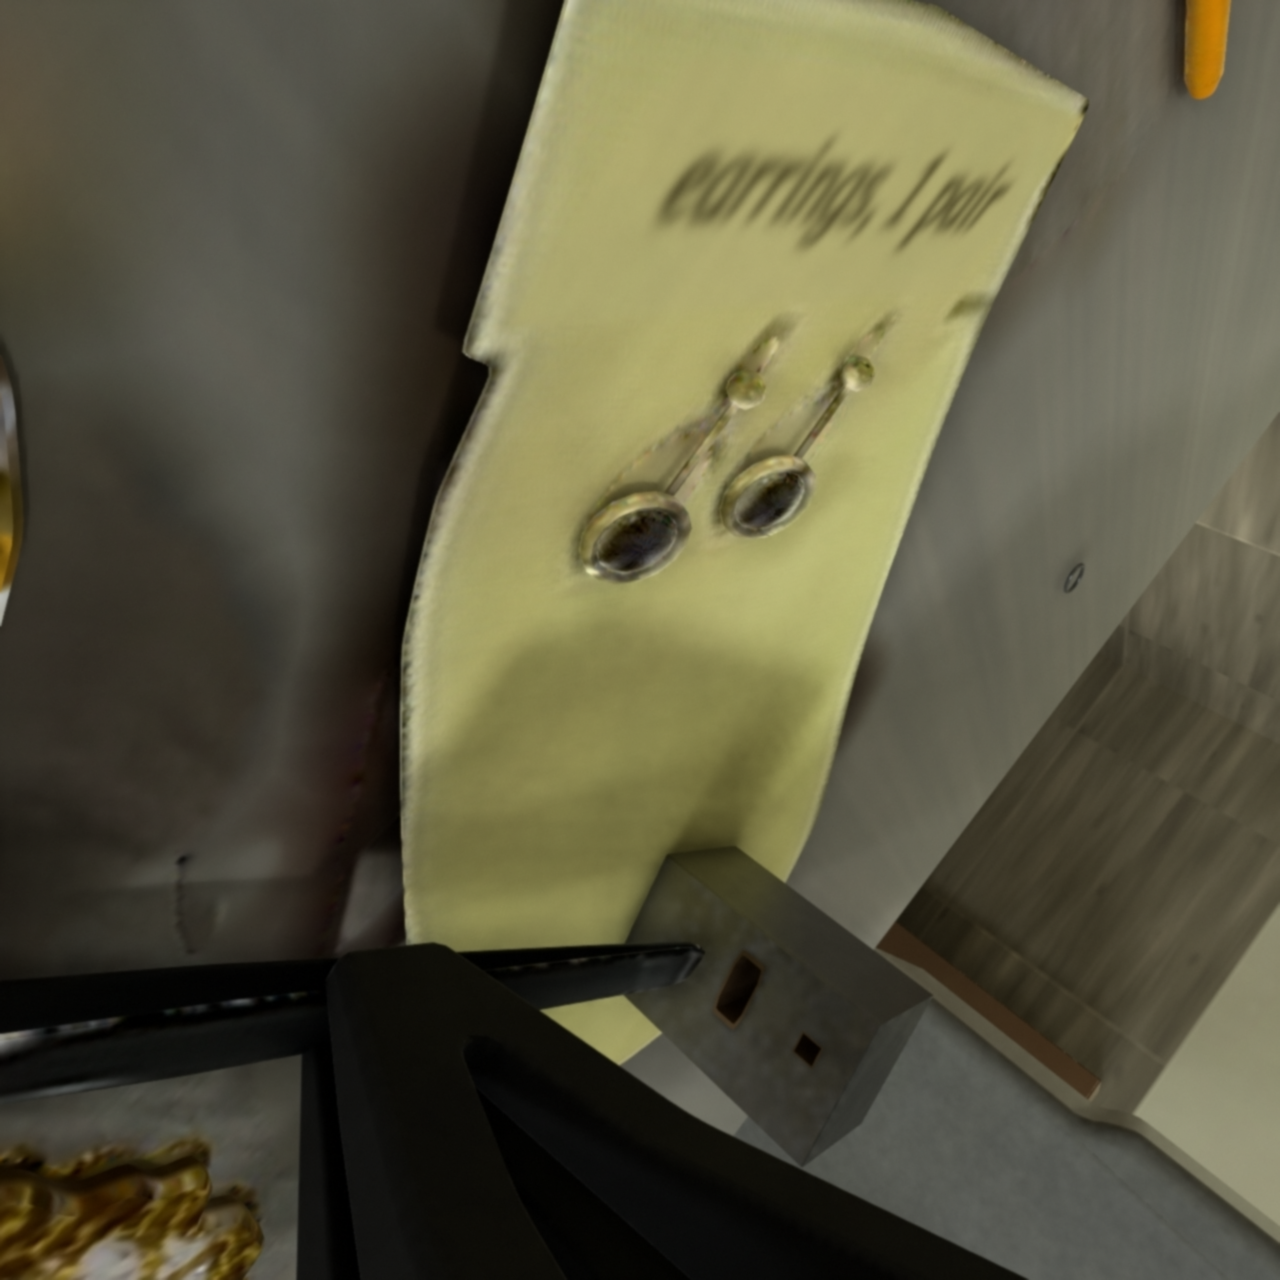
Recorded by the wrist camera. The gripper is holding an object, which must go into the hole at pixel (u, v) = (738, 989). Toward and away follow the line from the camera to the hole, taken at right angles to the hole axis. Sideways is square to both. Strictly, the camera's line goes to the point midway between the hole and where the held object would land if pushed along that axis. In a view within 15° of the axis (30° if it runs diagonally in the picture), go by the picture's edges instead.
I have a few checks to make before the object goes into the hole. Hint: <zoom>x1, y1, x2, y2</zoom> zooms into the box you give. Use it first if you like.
<zoom>590, 850, 830, 1090</zoom>
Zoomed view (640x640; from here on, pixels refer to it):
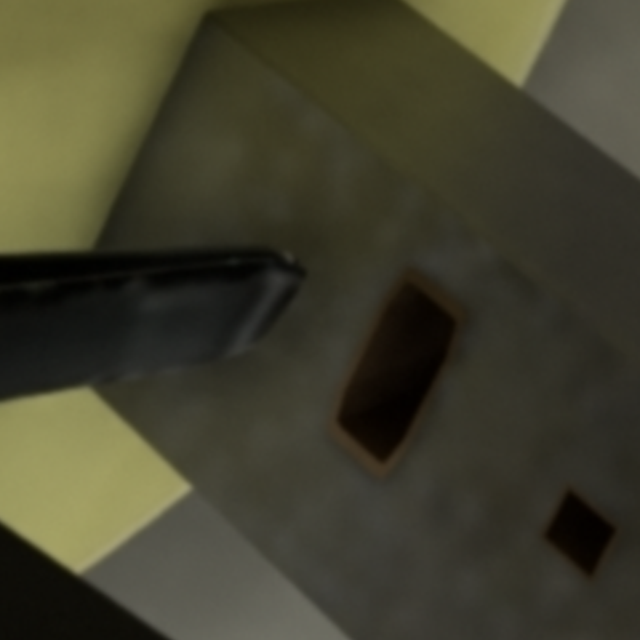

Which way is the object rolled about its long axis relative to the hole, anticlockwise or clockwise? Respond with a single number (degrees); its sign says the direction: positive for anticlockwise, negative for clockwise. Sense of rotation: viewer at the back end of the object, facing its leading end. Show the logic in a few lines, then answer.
Across its leading end, its midline runs from (262, 288) to (283, 313)
Matched to the hole, that would run from (261, 289) to (284, 311)
So it's rolled about 8° clockwise
Answer: -8

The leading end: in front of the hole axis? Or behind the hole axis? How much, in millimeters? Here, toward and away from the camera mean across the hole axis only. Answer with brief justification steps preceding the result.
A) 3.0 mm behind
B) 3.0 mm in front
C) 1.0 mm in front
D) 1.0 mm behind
Leading end at (272, 300), hole at (395, 372)
Gap along the axis ≈ 5.4 mm
Pushed straight in, it lands at (322, 284)
Its miss has a component of 40.7 px away from the viewer
Scale that way ≈ 13.77 px/mm
Offset = 40.7 / 13.77 = 3.0 mm
Answer: A
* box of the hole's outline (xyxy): [336, 284, 456, 460]
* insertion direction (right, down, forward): [0.61, 0.09, 0.79]
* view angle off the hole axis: 34 deg
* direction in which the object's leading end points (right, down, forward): [0.61, 0.20, 0.77]
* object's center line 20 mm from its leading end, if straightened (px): (58, 368)
